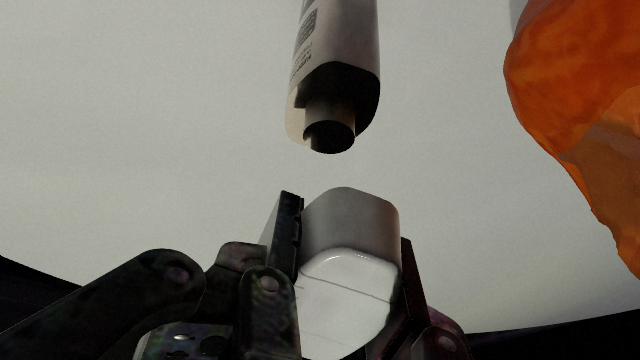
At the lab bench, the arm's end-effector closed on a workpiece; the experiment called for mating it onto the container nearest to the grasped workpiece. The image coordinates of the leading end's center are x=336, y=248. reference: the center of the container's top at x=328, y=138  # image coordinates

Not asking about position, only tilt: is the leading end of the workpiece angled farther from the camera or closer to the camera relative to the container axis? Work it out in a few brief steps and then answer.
If it were straight, the workpiece would be seen about 64° from end-on
It's seen about 45° from end-on
Its back end leans 64 - 45 = 19° closer to the camera, so its leading end points farther from the camera
So: farther
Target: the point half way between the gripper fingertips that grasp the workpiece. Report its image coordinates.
x=332, y=240
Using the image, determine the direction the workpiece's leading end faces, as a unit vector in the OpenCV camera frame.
[0.07, -0.60, 0.80]
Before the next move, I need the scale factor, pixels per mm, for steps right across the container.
2.9
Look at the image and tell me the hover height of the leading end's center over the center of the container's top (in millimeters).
42.2
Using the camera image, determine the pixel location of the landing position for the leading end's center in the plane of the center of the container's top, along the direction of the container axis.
x=340, y=137
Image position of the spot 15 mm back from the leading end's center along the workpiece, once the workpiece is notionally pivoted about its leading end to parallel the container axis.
x=335, y=298
